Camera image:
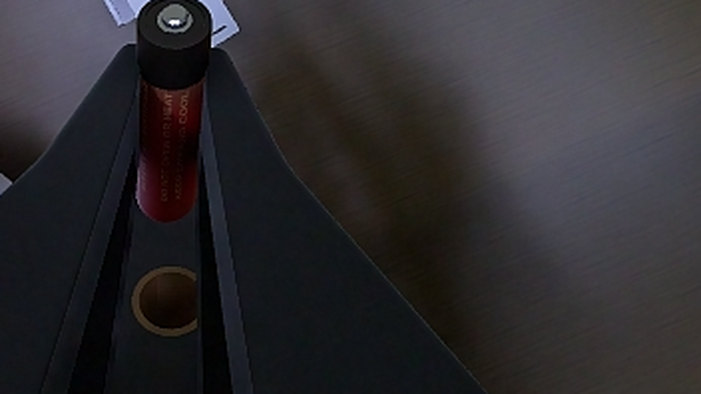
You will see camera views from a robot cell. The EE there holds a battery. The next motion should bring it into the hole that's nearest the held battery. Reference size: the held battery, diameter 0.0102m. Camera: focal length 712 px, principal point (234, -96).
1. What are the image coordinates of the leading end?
(166, 195)
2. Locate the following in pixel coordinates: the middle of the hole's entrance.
(171, 299)
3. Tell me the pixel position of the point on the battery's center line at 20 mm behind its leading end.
(170, 124)
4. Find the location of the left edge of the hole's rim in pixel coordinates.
(138, 298)
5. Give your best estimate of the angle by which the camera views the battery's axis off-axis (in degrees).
30.2°
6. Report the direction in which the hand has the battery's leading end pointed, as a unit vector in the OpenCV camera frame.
[-0.08, 0.79, 0.61]
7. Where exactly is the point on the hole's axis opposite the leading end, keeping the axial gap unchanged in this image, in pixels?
(179, 182)
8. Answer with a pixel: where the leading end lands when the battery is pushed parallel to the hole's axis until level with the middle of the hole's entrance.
(159, 313)
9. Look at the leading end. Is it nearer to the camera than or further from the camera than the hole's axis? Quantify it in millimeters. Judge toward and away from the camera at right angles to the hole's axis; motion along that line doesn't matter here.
nearer, 3.0 mm
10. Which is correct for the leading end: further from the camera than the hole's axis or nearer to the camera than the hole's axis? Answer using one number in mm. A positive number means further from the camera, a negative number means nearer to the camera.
-3.0
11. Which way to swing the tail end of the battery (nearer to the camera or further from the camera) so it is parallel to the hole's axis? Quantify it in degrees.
further, 15.4°
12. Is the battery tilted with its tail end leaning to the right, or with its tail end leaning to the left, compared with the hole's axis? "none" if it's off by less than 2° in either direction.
none
